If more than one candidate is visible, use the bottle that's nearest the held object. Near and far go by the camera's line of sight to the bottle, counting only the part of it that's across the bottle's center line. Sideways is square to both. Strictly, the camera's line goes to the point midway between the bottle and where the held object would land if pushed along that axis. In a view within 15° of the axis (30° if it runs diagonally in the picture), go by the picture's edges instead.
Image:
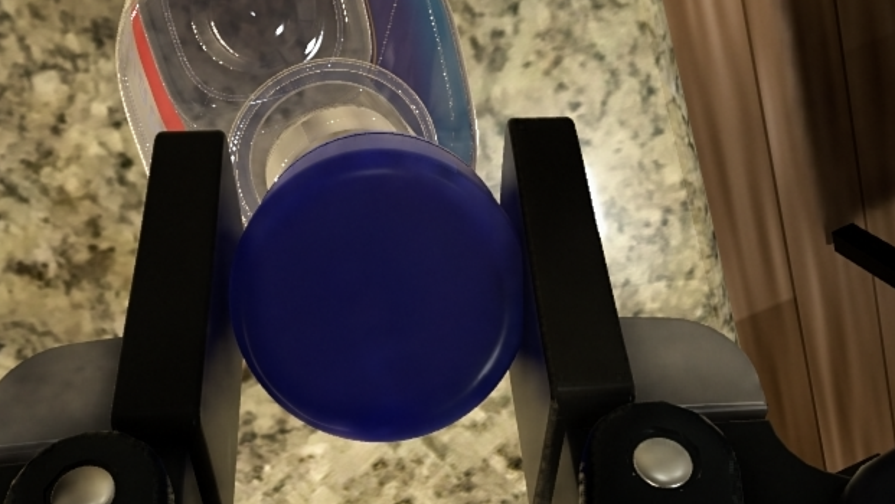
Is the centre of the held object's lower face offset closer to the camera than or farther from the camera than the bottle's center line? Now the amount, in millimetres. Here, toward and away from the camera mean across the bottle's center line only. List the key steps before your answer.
Leading end at (379, 259), bottle at (355, 205)
Gap along the axis ≈ 20.8 mm
Pushed straight on, it lands at (351, 203)
Its miss has a component of 3.5 px closer to the camera
Scale that way ≈ 6.81 px/mm
Offset = 3.5 / 6.81 = 0.5 mm
So: Closer, 0.5 mm
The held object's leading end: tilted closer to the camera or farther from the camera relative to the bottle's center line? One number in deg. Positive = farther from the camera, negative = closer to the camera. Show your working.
Leading end at (379, 259)
20 mm back along its center line: (380, 297)
If it were straight, that would be at (417, 332)
The difference has a component of 44.6 px closer to the camera
At about 8.82 px/mm, that's 44.6 / 8.82 = 5.1 mm
Its tail end leans asin(5.1 / 20) = 15° that way, so its leading end points farther from the camera
So: 15
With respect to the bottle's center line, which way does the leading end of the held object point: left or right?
Right
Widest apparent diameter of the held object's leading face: 258 px
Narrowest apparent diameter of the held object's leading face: 251 px
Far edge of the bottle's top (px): (393, 278)
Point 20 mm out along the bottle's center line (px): (383, 258)
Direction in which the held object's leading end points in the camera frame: [-0.06, -0.17, 0.98]
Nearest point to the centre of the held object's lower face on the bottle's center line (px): (384, 261)
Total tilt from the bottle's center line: 15 degrees
